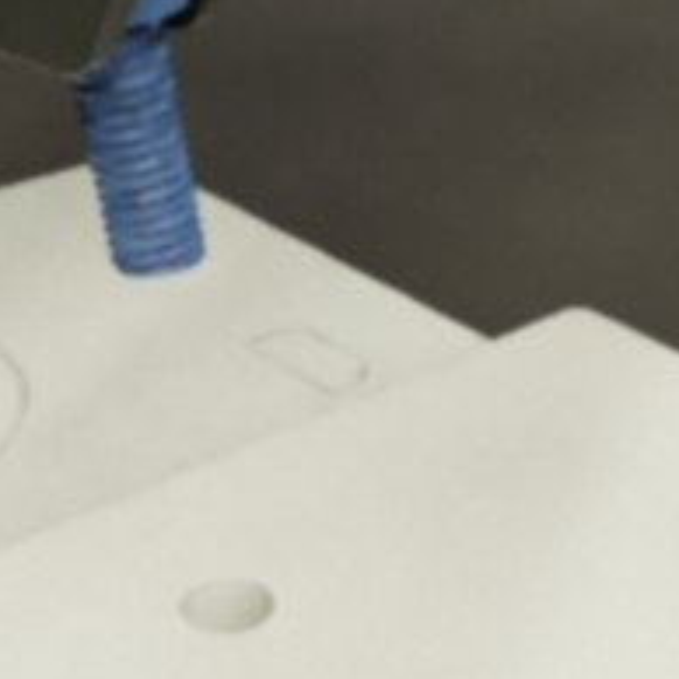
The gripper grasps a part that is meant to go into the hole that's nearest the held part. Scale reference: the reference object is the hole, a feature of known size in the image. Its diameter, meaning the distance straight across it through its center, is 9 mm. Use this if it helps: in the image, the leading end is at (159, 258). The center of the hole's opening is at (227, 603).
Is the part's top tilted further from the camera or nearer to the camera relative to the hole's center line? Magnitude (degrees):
4° further

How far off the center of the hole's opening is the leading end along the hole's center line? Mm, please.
34.2 mm

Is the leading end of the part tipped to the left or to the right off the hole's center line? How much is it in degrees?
7° right

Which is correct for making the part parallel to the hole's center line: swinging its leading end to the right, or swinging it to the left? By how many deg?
7° left

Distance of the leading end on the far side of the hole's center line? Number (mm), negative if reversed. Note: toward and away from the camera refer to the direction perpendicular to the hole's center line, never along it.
4.3

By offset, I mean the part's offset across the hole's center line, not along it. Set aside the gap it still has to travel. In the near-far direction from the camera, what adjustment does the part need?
Move it nearer the camera.

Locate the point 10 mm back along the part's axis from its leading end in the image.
(135, 143)

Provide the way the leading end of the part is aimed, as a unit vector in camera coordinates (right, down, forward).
[0.11, 0.83, 0.55]

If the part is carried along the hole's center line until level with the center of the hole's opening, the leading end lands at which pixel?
(182, 579)

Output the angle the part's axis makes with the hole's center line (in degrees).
8
